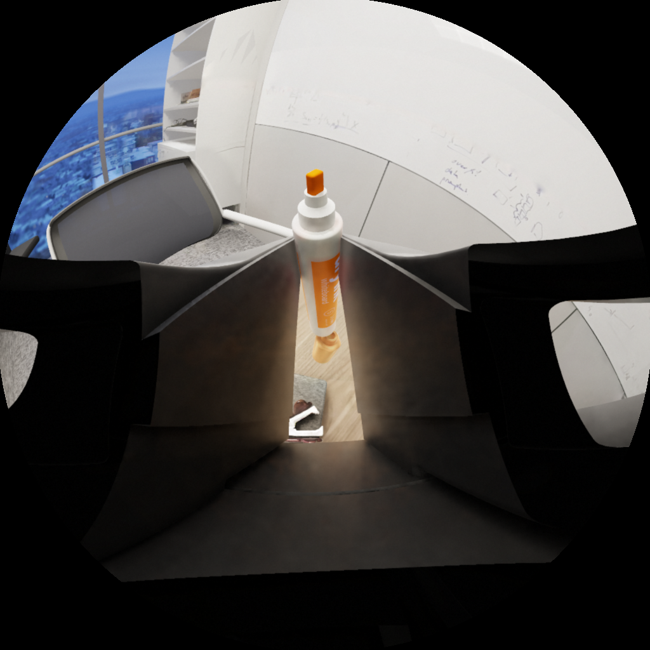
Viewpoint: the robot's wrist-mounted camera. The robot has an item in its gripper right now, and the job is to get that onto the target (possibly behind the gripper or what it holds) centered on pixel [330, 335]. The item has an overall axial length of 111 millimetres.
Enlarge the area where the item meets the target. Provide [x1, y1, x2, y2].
[260, 270, 360, 370]
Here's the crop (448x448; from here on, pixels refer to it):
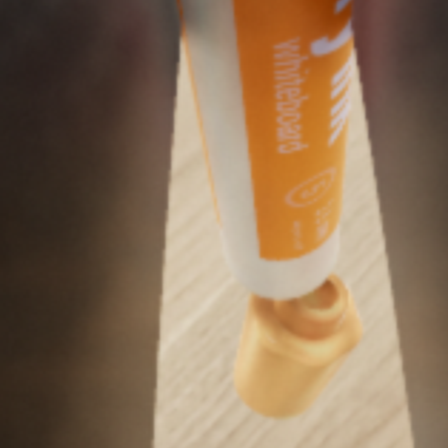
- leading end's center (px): [280, 246]
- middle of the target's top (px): [317, 291]
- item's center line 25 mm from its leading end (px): [277, 174]
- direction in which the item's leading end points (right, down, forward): [0.01, 0.38, 0.92]
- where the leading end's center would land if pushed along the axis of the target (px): [271, 270]
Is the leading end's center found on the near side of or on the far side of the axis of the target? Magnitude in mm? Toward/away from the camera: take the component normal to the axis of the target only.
0 mm
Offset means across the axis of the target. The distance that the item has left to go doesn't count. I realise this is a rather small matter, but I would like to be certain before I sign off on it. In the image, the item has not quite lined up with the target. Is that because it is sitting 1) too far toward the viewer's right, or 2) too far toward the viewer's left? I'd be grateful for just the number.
2
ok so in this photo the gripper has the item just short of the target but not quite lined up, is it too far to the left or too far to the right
too far to the left
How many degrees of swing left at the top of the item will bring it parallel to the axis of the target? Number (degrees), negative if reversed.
-8
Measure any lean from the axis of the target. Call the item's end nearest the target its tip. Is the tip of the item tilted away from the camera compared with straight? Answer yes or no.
yes
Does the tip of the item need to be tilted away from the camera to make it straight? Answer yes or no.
no
